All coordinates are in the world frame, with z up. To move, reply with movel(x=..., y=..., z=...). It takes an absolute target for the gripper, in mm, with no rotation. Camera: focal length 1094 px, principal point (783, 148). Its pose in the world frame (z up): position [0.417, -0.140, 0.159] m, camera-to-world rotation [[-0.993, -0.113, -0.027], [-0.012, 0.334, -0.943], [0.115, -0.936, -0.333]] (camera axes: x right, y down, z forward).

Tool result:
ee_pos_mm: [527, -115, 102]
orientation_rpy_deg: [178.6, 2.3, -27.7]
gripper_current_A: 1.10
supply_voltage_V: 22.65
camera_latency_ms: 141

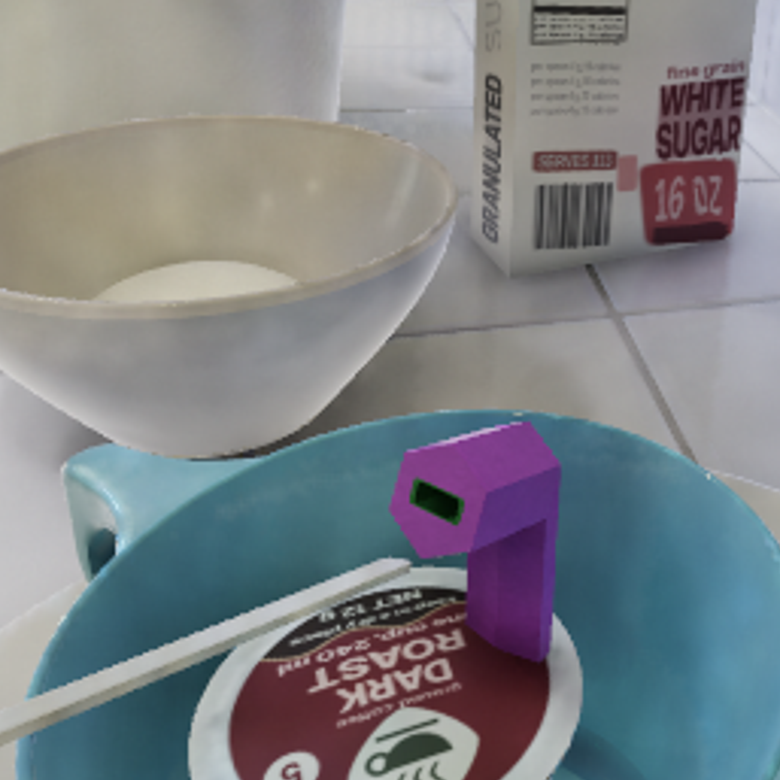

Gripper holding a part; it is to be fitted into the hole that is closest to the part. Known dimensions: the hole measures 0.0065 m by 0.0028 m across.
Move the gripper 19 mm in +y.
movel(x=527, y=-96, z=102)
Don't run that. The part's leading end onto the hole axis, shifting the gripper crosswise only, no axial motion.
movel(x=523, y=-117, z=110)
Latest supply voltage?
22.65 V
